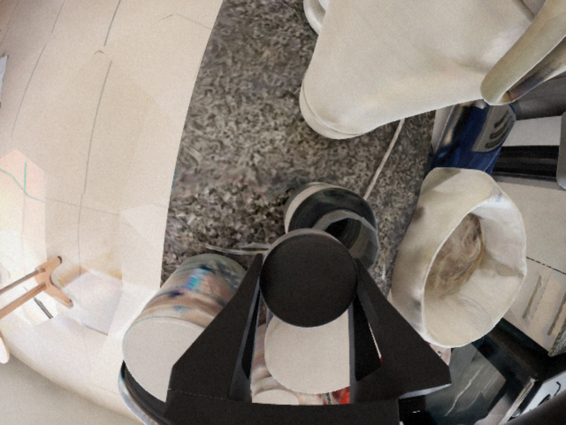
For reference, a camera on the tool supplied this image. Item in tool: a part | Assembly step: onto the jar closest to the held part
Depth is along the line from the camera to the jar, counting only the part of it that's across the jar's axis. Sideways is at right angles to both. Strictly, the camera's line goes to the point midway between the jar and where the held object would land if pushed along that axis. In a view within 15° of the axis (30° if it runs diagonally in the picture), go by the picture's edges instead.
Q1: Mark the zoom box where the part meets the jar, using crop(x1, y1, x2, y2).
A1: crop(200, 160, 440, 400)
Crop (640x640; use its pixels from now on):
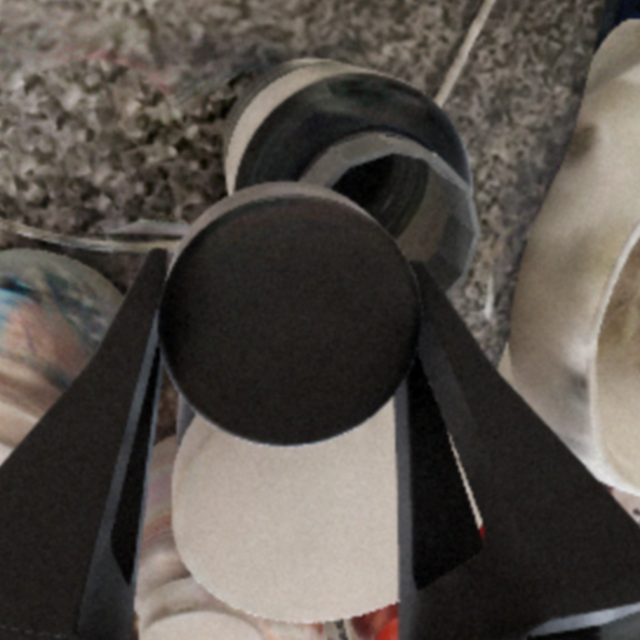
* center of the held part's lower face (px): (283, 297)
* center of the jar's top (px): (392, 240)
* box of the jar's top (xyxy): [299, 148, 478, 327]
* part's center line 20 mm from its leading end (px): (294, 331)
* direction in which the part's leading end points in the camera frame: [0.00, -0.07, 1.00]
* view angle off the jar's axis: 24 degrees
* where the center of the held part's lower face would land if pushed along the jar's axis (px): (276, 276)
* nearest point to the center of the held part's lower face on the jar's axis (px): (408, 258)
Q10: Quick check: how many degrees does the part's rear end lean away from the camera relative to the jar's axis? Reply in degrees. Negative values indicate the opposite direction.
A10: -6
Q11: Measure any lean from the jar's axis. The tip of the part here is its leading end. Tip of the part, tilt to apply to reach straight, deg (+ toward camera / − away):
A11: 6°
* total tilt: 6 degrees
